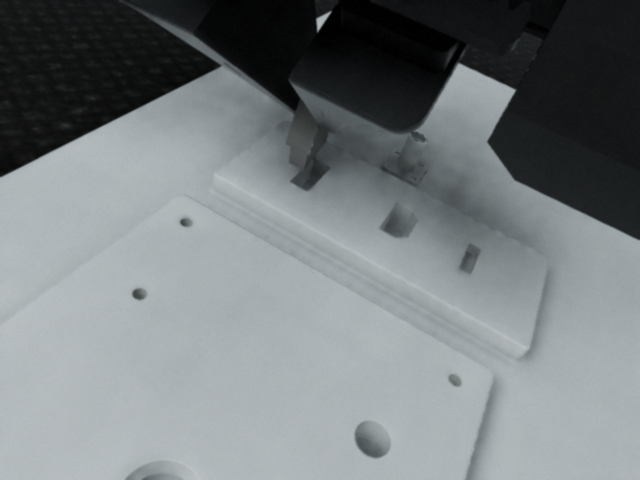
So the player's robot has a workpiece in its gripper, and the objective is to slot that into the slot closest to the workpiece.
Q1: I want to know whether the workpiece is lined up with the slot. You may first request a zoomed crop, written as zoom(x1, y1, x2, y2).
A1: zoom(260, 100, 370, 210)
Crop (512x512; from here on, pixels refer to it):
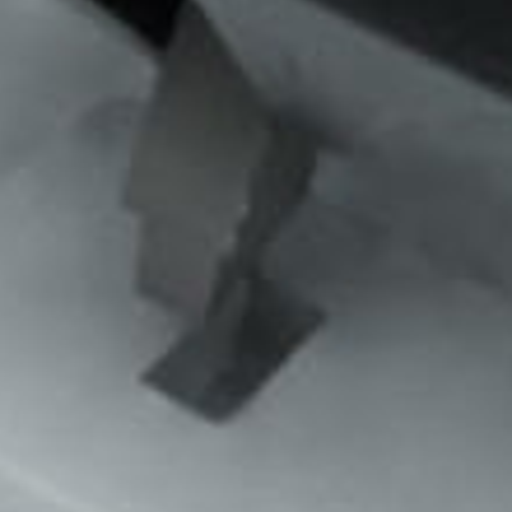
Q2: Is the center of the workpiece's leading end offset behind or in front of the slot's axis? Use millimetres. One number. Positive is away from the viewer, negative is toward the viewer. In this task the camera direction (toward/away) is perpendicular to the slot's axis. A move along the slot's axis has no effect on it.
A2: 5
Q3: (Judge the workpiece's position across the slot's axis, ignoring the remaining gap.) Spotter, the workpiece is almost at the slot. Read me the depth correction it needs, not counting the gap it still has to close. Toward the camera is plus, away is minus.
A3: +5 mm
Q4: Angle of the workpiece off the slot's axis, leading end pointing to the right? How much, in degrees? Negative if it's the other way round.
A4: 4
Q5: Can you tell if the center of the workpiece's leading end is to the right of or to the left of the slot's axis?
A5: Left
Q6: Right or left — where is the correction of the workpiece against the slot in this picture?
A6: Right
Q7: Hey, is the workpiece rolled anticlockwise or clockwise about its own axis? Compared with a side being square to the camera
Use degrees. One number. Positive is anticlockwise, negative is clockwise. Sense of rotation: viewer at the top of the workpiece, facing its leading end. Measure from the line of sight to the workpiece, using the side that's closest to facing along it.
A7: -20
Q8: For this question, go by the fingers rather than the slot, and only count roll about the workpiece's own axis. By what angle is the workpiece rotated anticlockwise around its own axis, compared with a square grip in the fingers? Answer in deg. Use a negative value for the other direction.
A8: 2
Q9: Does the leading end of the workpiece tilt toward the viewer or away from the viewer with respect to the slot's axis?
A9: Away
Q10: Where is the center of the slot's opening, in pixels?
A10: (238, 345)
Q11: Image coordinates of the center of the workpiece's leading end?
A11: (223, 239)
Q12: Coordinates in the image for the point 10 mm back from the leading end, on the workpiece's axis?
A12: (241, 145)
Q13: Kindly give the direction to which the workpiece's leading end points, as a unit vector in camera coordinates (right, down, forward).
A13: [-0.15, 0.57, 0.80]
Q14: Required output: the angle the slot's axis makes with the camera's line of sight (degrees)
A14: 54
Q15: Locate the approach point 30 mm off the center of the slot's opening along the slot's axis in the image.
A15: (340, 14)
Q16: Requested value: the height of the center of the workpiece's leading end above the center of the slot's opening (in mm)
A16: 6
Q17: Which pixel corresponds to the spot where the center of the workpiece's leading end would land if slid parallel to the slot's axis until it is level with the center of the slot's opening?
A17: (207, 295)
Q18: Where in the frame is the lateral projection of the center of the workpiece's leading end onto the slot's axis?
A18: (256, 289)
